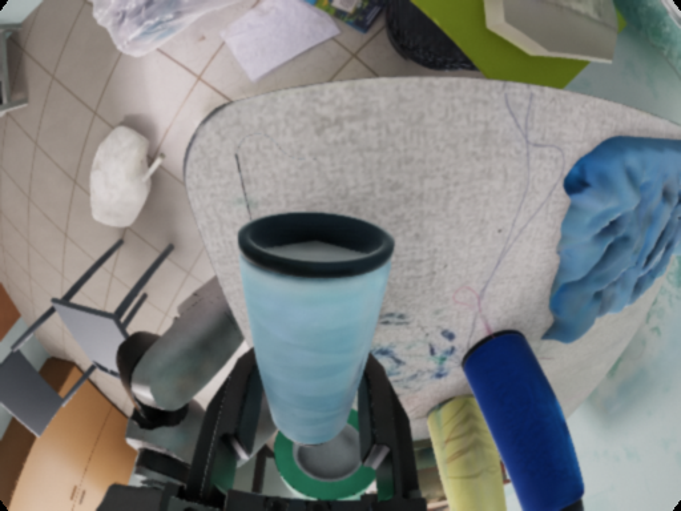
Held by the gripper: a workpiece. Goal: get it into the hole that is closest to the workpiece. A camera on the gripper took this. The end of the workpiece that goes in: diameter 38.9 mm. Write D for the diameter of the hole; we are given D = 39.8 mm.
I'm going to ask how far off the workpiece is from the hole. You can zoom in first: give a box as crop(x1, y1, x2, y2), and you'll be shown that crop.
crop(110, 160, 450, 500)
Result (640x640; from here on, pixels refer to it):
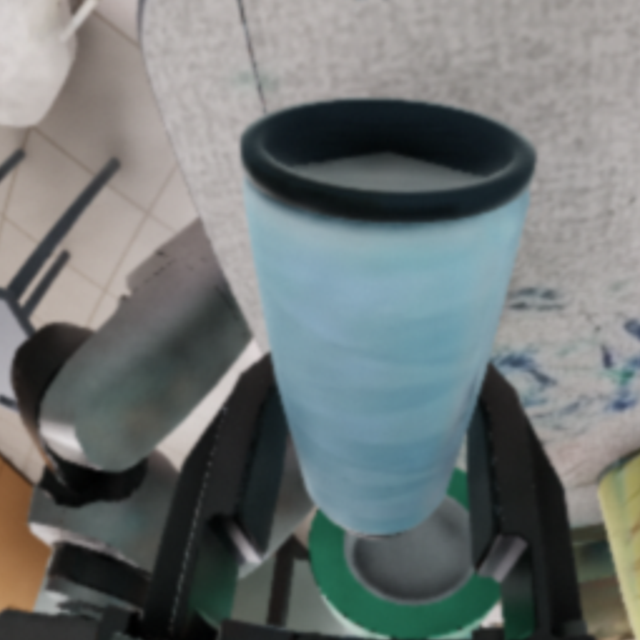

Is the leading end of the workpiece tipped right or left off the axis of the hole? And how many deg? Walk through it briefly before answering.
Leading end at (376, 499)
50 mm back along its center line: (378, 380)
If it were straight, that would be at (369, 406)
The difference has a component of 7.6 px right
At about 4.57 px/mm, that's 7.6 / 4.57 = 1.7 mm
Its tail end leans asin(1.7 / 50) = 2° that way, so its leading end points left
Answer: left, 2°

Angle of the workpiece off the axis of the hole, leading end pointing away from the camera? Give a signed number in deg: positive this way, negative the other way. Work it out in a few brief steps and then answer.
If it were straight, the workpiece would be seen about 24° from end-on
It's seen about 33° from end-on
Its tail end leans 33 - 24 = 9° away from the camera, so its leading end points towards the camera
Answer: -9

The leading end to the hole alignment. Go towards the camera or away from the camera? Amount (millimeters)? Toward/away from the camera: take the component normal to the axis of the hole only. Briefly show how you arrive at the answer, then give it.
Leading end at (376, 499), hole at (412, 543)
Gap along the axis ≈ 23.8 mm
Pushed straight in, it lands at (378, 527)
Its miss has a component of 15.2 px away from the camera
Scale that way ≈ 2.76 px/mm
Offset = 15.2 / 2.76 = 5.5 mm
Answer: towards, 5.5 mm
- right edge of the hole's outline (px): (475, 541)
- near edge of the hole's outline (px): (414, 600)
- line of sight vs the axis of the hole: 19°
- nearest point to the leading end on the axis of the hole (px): (414, 516)
